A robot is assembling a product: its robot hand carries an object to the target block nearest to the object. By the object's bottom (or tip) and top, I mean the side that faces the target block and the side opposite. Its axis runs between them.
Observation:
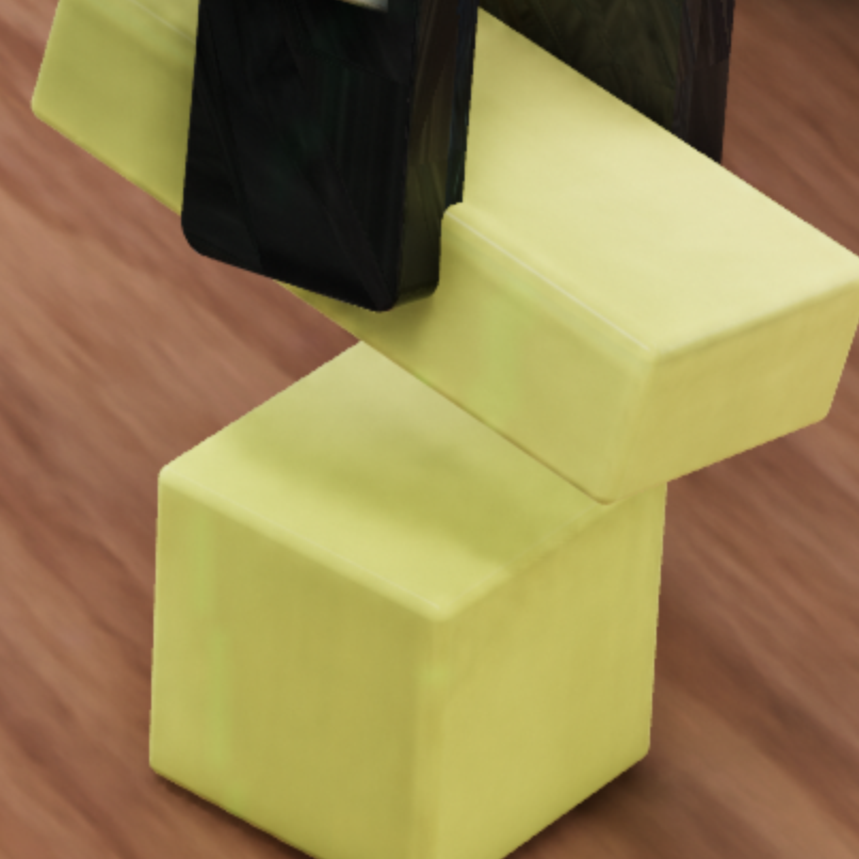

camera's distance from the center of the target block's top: 67.7 cm
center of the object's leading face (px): (423, 268)
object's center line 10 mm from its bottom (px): (460, 158)
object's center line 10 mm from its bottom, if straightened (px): (429, 160)
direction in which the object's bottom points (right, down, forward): [-0.28, 0.83, 0.49]
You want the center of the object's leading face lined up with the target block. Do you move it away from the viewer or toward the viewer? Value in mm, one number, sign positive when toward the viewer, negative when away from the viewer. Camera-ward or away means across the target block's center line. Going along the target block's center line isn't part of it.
0
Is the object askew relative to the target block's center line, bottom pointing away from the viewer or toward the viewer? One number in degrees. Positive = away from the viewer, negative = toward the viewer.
-5.2
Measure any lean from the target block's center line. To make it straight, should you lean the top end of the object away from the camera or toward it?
toward
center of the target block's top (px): (414, 459)
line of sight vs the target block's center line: 54.5°
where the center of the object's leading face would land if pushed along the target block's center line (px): (415, 458)
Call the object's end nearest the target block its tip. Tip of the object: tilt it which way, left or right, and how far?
13.6° to the right
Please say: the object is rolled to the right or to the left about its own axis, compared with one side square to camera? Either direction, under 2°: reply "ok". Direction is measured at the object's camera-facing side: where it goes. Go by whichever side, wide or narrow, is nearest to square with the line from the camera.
left
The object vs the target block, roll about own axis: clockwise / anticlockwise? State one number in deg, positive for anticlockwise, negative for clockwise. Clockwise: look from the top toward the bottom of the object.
-0.9
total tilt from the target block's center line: 14.5°
